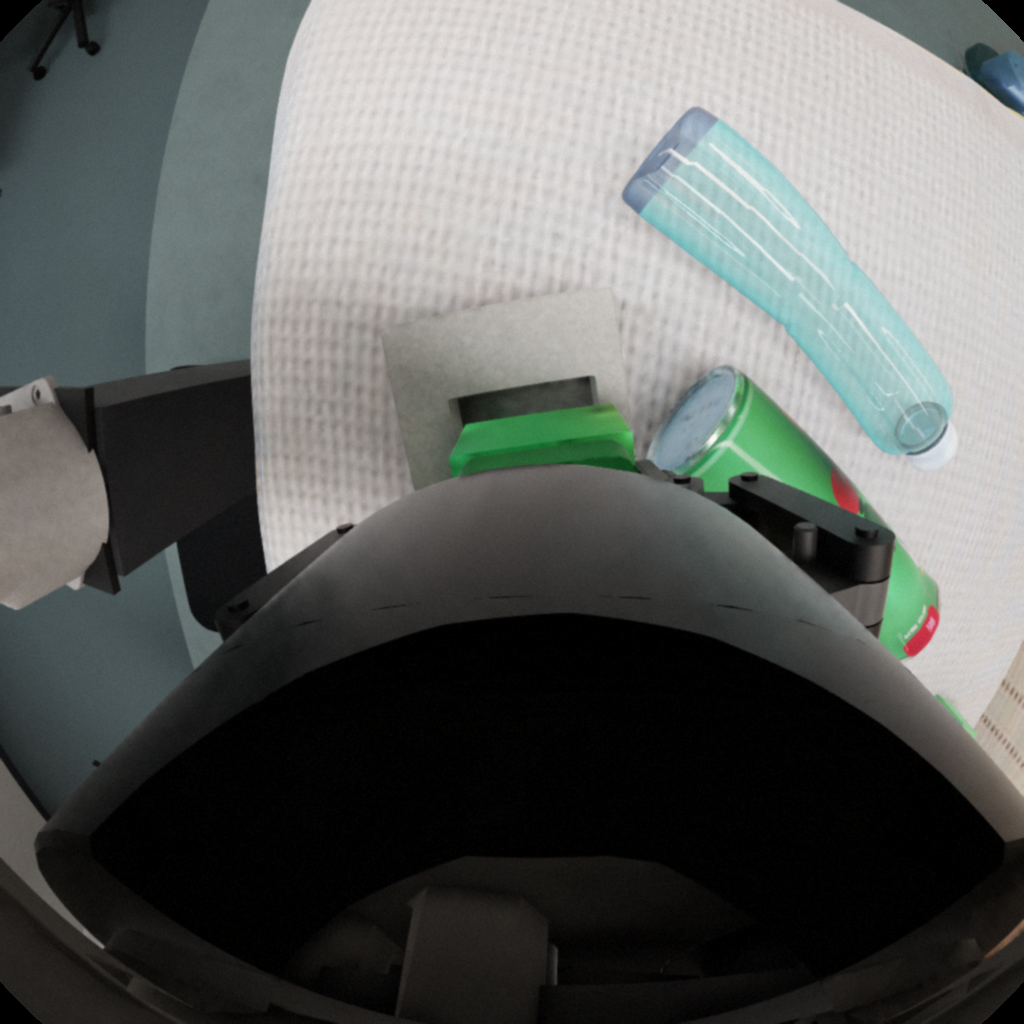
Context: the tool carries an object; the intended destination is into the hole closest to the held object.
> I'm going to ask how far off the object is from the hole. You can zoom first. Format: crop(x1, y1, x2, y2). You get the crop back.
crop(370, 350, 680, 660)
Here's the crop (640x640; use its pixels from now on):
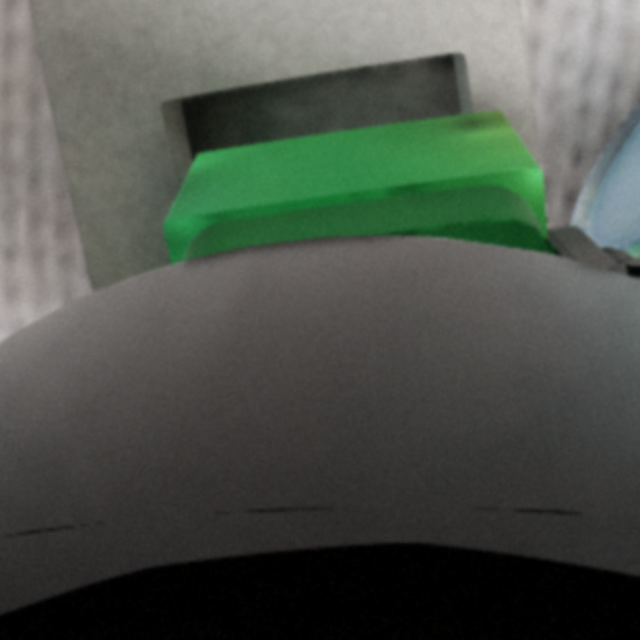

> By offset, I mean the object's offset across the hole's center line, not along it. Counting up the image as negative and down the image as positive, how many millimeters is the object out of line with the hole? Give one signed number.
+9.5 mm

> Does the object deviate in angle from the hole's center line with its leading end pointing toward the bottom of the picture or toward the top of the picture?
Up

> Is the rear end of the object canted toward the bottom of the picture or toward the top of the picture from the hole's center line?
Down
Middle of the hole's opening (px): [336, 223]
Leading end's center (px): [369, 273]
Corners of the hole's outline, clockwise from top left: [159, 101], [464, 51], [501, 341], [218, 382]
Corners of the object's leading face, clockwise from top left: [194, 153], [503, 109], [526, 382], [251, 418]
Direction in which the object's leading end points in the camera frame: [0.04, -0.44, 0.90]

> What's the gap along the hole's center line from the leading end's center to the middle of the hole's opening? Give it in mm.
Can't tell exactly from nearly end-on: roughly 0 to 19 mm. A look from the side would settle it.
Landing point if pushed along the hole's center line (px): [369, 267]
